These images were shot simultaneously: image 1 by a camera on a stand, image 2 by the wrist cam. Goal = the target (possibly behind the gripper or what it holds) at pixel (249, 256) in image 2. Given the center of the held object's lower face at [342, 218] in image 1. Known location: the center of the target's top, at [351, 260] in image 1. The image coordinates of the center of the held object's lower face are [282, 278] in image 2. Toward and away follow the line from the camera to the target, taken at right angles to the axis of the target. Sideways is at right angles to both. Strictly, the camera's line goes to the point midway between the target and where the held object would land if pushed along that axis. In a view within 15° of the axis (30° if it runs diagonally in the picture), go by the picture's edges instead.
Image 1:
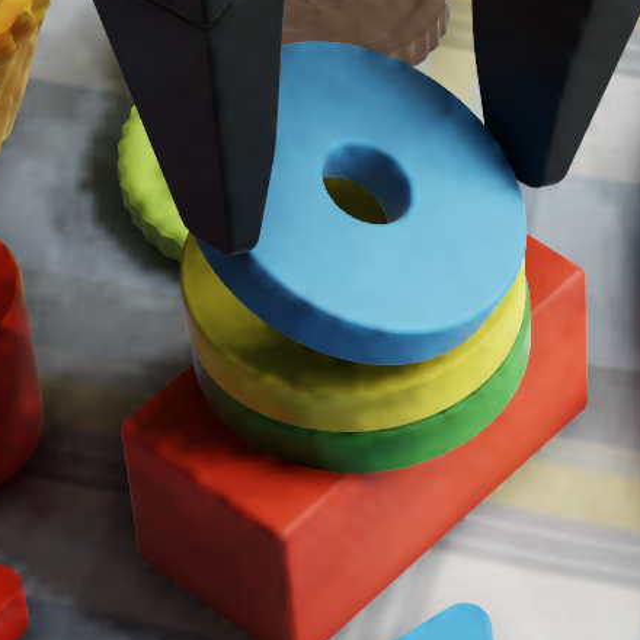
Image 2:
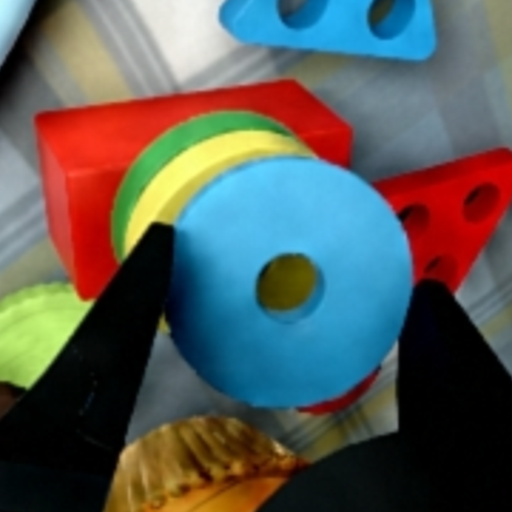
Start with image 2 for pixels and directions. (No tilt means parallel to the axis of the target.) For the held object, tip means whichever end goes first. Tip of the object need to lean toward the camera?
Yes

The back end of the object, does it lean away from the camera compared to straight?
No

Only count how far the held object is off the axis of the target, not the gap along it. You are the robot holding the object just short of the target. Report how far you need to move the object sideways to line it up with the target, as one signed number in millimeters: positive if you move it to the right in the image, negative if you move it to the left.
-2.3 mm

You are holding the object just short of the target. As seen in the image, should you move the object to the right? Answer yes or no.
No
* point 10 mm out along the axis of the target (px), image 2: [271, 284]
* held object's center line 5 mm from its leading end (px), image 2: [287, 284]
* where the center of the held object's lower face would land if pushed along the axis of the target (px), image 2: [259, 249]
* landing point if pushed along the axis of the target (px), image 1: [347, 273]

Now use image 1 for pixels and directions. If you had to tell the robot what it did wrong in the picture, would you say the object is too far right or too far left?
I'd say it's too far left.

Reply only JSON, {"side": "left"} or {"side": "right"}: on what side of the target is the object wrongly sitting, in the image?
{"side": "left"}
